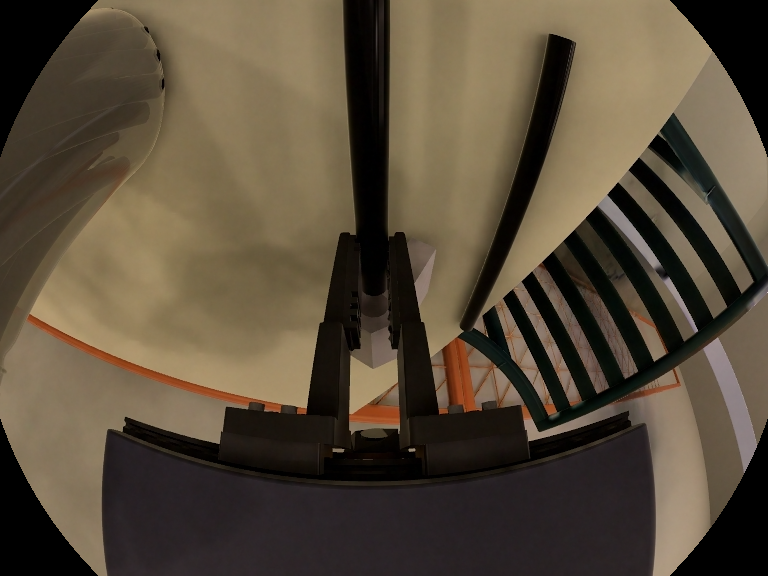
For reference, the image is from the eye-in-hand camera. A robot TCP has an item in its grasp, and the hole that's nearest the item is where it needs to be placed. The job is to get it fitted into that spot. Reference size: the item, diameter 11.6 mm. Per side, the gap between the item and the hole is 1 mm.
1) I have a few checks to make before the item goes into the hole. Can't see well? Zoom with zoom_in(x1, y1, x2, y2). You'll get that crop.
zoom_in(290, 210, 460, 380)
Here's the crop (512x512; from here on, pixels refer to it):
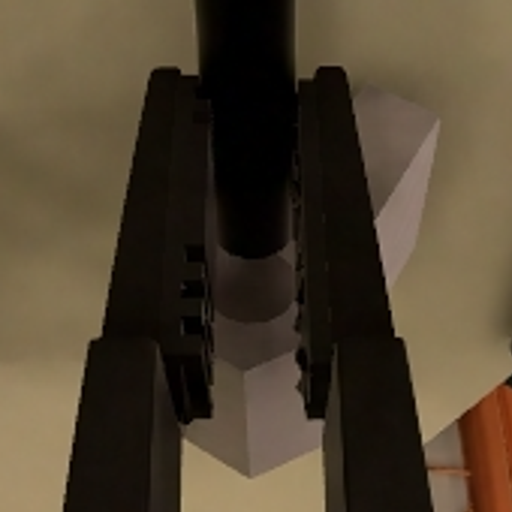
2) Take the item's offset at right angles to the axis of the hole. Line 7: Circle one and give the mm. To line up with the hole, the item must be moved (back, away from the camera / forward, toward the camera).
Forward, toward the camera, 4.1 mm
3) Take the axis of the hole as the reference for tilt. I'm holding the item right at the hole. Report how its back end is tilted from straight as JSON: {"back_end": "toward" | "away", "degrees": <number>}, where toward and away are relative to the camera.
{"back_end": "away", "degrees": 2}
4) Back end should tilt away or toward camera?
toward
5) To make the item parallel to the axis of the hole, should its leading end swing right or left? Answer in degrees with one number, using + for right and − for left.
-1
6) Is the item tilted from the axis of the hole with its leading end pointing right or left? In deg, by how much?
right, 1 degree
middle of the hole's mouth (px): (251, 284)
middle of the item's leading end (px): (253, 227)
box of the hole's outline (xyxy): [205, 248, 297, 323]
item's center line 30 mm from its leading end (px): (246, 55)
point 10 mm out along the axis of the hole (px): (250, 241)
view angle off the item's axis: 41 degrees
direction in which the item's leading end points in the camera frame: [0.00, 0.65, 0.76]
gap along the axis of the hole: 7.9 mm
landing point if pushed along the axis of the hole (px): (254, 261)
